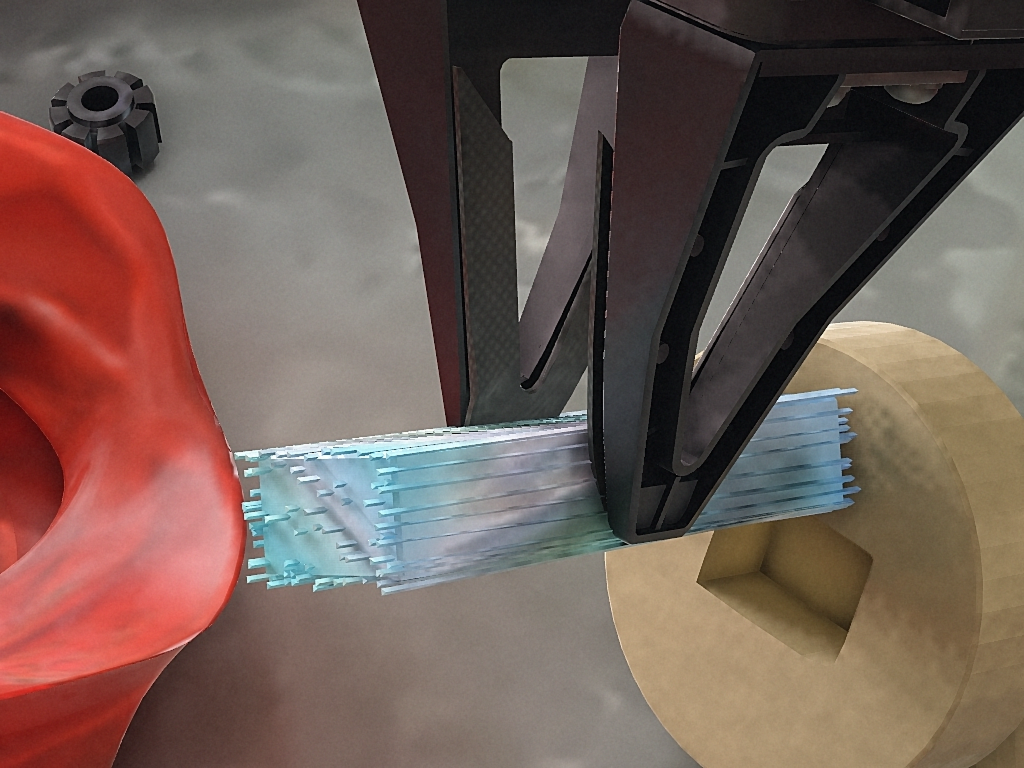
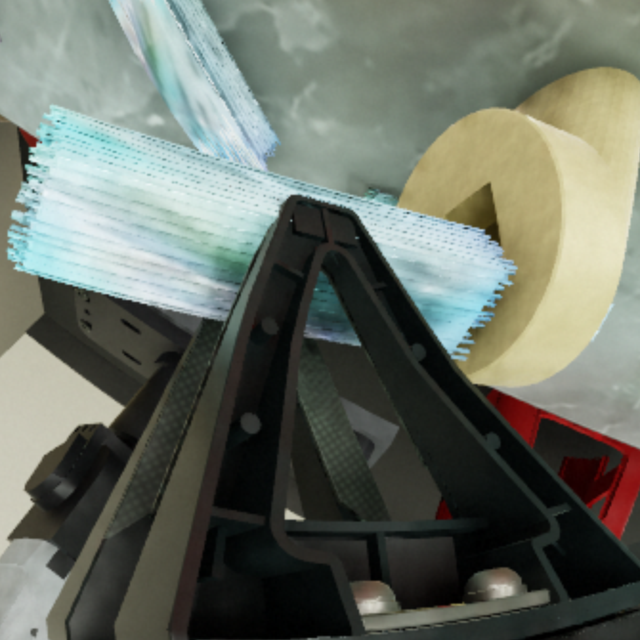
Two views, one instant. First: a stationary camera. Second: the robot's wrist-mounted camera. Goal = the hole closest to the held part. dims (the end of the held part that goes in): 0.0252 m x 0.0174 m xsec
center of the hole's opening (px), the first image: (784, 570)
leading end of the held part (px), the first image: (792, 449)
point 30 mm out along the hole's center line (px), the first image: (648, 594)
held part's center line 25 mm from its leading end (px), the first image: (681, 465)
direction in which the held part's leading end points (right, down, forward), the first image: [0.66, -0.08, 0.75]
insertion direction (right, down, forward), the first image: [0.67, -0.08, 0.74]
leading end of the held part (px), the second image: (477, 296)
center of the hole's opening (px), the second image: (459, 241)
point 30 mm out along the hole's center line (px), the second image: (355, 213)
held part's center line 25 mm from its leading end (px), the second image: (385, 278)
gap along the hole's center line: 1.3 mm
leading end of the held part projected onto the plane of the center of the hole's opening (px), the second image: (482, 297)
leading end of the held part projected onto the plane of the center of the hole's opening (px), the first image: (798, 449)
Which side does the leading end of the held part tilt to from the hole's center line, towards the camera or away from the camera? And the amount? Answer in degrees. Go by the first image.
1 degree away
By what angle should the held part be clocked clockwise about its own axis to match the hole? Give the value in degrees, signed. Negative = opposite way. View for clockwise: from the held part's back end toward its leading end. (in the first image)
29
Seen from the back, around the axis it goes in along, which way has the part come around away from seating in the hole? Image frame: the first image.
Counterclockwise
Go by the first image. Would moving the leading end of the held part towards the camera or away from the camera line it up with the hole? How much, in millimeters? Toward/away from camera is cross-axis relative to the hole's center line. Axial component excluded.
6.1 mm away
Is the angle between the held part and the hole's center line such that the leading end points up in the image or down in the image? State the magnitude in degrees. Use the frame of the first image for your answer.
0 degrees
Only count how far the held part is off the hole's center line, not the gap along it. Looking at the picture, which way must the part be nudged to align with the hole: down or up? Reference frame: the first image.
Down
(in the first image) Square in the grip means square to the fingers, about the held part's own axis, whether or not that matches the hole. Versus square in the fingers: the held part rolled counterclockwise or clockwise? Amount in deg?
24 degrees counterclockwise
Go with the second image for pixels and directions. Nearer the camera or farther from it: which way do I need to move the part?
Farther from it.
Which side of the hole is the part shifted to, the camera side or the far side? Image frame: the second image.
The camera side, 13.4 mm.
